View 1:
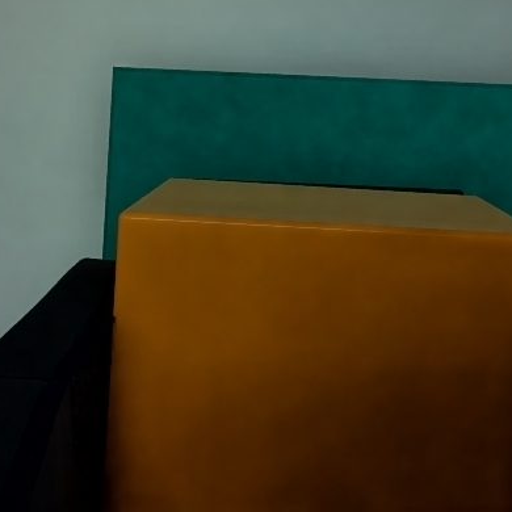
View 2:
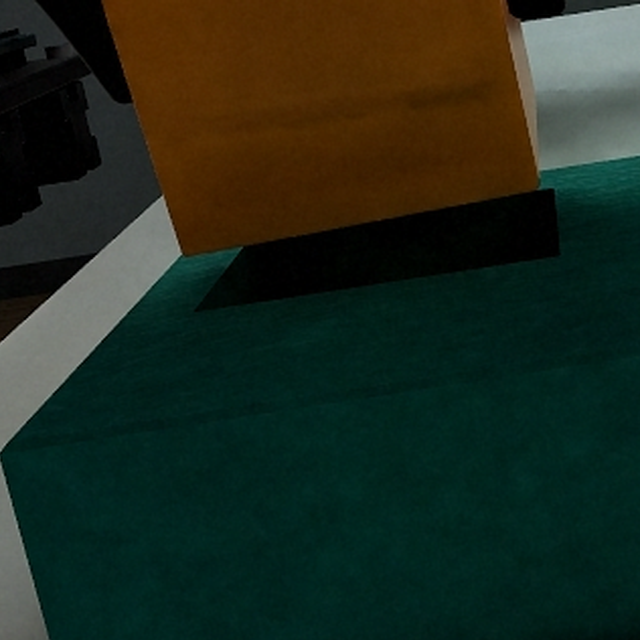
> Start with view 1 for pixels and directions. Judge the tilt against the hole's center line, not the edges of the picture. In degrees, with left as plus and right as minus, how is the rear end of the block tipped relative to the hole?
+2.8°

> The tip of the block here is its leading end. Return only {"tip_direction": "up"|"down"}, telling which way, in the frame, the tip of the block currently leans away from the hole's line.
{"tip_direction": "up"}

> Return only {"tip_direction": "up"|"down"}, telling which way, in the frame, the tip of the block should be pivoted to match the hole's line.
{"tip_direction": "down"}

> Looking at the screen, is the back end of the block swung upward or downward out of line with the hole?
downward
